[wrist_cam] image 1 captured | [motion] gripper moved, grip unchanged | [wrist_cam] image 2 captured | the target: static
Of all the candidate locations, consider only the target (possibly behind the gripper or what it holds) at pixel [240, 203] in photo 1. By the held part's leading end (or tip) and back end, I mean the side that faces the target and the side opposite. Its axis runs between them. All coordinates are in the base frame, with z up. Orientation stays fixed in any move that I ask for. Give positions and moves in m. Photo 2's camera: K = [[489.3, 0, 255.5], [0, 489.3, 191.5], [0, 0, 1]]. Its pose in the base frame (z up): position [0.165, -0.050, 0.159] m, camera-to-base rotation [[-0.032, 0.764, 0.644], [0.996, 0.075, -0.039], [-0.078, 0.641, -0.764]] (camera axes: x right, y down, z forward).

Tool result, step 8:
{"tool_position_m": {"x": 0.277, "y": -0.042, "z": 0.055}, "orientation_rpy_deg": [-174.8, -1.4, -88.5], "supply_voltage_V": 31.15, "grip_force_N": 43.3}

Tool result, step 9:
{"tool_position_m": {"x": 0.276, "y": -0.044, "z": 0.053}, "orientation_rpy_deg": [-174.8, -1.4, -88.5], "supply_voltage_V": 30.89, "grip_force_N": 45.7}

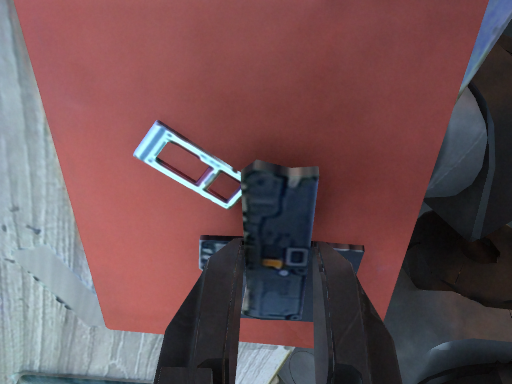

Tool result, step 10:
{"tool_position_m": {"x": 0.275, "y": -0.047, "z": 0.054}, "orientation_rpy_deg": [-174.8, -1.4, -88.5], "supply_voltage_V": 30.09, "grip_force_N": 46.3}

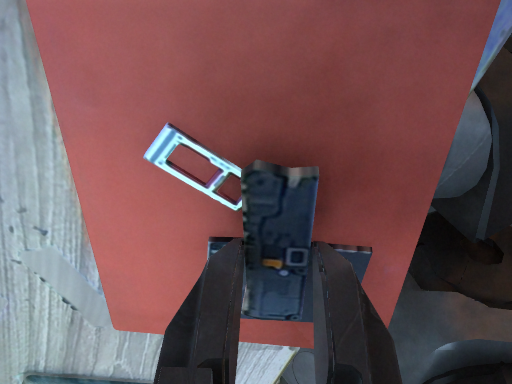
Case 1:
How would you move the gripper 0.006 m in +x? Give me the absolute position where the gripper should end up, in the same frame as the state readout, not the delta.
{"x": 0.281, "y": -0.047, "z": 0.054}
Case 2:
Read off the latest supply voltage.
30.09 V
